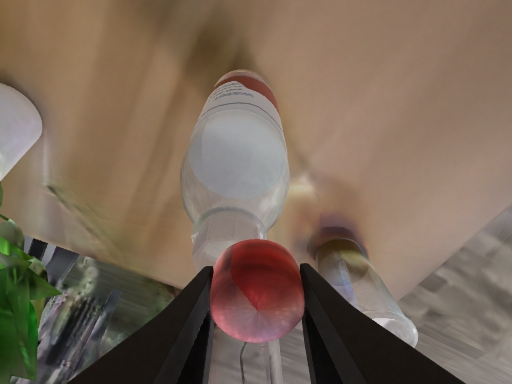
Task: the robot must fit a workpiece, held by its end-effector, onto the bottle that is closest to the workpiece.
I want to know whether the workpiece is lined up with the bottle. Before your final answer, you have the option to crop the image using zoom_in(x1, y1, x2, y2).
zoom_in(130, 144, 370, 384)
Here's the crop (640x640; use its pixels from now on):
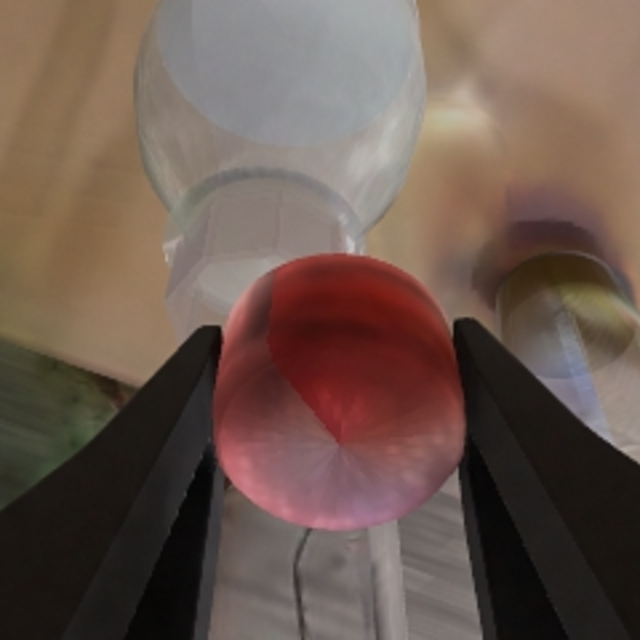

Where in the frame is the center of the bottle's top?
[257, 318]

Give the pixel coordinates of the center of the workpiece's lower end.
[338, 351]

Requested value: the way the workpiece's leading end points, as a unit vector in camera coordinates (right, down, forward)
[-0.02, -0.42, 0.91]

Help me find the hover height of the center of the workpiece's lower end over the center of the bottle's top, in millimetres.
4 mm

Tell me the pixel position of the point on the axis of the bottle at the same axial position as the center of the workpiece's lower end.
[255, 341]

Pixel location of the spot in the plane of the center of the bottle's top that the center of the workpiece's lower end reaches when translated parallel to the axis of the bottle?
[337, 328]

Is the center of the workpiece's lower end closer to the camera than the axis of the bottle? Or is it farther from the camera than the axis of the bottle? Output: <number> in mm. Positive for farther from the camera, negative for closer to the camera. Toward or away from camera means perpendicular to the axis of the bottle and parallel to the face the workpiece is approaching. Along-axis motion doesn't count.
1

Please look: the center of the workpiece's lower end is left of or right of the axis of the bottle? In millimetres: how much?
Right, 12 mm

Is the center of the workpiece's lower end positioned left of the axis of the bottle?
No

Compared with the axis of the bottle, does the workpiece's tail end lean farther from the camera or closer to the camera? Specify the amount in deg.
Closer, 7°

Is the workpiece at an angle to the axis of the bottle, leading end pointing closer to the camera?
No
